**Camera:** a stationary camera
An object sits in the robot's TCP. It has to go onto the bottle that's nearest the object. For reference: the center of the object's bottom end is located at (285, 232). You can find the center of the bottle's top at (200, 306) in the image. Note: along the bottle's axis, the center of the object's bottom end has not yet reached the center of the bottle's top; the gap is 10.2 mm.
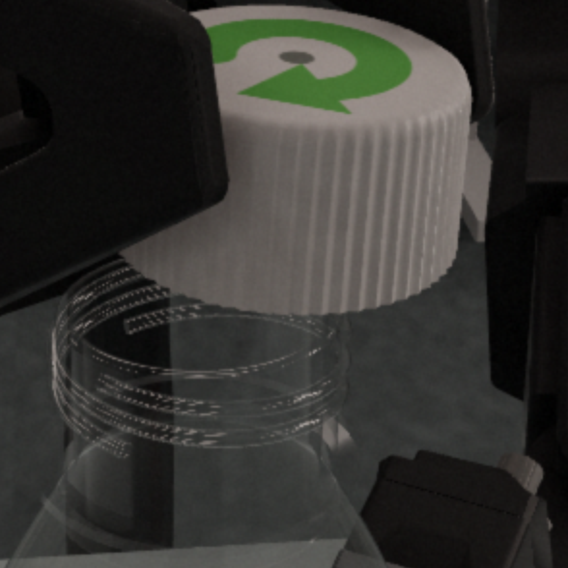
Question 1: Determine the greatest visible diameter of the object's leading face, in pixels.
346 px
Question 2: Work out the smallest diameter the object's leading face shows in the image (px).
152 px
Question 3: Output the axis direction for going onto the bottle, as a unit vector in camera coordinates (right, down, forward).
[-0.06, 0.91, 0.40]
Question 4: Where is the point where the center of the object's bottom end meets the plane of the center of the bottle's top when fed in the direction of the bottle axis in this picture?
(281, 330)
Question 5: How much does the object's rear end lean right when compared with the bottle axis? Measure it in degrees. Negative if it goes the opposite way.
2
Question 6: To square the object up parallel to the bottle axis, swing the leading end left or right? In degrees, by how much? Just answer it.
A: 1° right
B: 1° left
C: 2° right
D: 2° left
C
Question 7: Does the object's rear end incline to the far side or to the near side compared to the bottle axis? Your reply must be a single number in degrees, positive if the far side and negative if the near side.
-1
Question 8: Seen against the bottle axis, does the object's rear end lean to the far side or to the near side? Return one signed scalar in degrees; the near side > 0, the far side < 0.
1
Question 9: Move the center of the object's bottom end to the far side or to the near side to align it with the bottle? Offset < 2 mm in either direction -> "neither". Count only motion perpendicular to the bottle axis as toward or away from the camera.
far side
